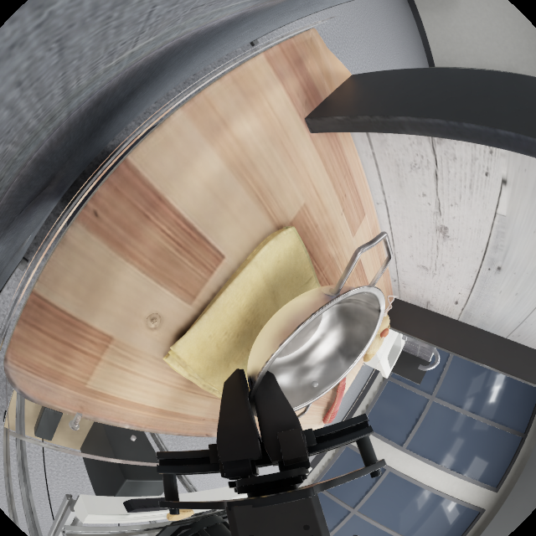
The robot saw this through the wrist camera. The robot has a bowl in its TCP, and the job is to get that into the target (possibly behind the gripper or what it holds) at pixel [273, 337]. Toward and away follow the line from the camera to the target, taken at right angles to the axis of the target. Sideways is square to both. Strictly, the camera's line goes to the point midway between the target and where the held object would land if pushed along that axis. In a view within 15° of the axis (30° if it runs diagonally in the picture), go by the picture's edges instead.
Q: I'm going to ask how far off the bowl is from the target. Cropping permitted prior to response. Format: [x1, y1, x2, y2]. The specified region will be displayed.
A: [50, 140, 360, 450]
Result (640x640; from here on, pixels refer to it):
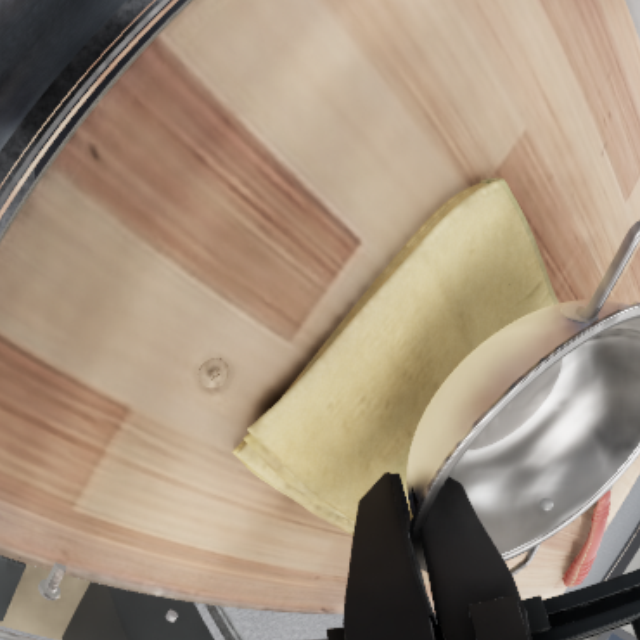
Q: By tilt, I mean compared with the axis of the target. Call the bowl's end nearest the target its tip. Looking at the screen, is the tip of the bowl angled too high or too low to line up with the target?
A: Too high
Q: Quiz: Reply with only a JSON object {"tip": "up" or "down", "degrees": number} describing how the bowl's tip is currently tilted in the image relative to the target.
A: {"tip": "up", "degrees": 15}
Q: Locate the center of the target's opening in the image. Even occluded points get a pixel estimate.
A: (462, 407)
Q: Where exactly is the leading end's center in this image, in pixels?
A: (503, 393)
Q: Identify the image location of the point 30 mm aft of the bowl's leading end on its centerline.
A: (569, 460)
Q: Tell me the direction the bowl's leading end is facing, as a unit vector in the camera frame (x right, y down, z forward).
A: [-0.53, -0.47, 0.71]
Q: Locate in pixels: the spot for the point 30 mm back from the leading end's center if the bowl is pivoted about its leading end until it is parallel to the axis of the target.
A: (586, 437)
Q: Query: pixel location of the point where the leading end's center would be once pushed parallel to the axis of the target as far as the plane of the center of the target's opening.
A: (479, 380)
